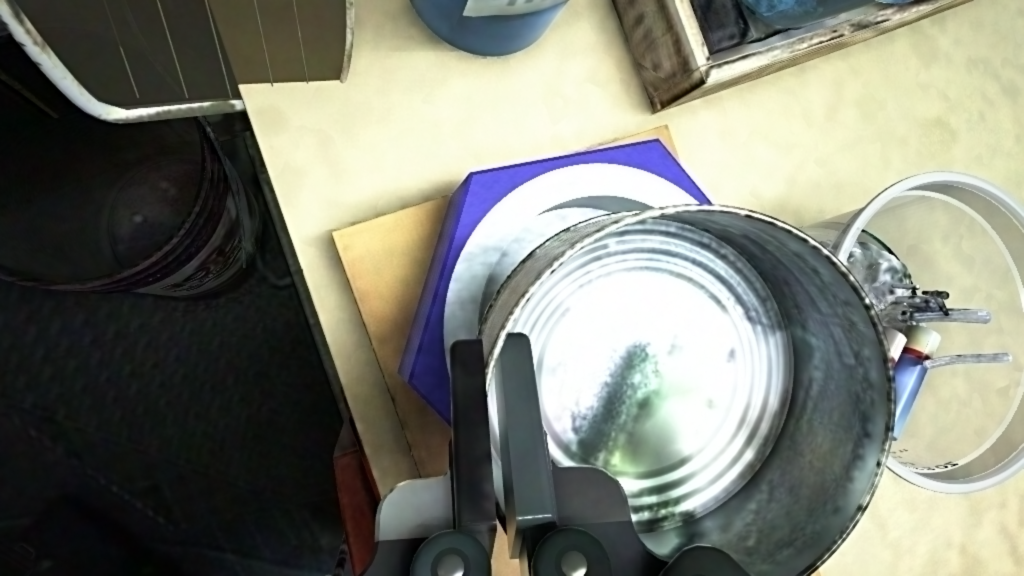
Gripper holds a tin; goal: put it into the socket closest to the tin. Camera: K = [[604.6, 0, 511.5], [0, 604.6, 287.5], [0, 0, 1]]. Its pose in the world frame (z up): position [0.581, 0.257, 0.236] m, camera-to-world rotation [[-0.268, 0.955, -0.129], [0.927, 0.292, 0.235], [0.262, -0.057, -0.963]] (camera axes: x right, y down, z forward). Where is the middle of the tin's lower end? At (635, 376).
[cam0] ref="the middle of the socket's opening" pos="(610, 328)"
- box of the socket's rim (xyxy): [478, 195, 728, 464]
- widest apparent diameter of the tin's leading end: 331 px
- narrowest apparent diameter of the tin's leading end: 312 px
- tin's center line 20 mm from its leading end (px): (665, 399)
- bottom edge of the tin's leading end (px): (613, 534)
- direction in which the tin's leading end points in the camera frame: [-0.12, -0.11, 0.99]
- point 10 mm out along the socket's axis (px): (624, 328)
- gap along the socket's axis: 37.1 mm
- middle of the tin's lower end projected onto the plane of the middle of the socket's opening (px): (581, 366)
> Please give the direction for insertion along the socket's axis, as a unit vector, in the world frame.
[0.00, 0.00, -1.00]
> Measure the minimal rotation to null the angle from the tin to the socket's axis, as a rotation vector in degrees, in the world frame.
[-5, -11, 0]
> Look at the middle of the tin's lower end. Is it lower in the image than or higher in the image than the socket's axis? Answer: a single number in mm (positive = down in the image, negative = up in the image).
+12.9
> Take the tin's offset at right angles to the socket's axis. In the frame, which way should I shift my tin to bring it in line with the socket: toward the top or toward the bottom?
top
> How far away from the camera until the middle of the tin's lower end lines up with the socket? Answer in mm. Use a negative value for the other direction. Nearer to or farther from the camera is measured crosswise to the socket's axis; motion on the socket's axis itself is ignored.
+8.7
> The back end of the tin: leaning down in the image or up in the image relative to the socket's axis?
down
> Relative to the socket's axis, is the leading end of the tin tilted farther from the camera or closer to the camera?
farther
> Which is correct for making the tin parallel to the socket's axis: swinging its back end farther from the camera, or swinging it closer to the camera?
farther
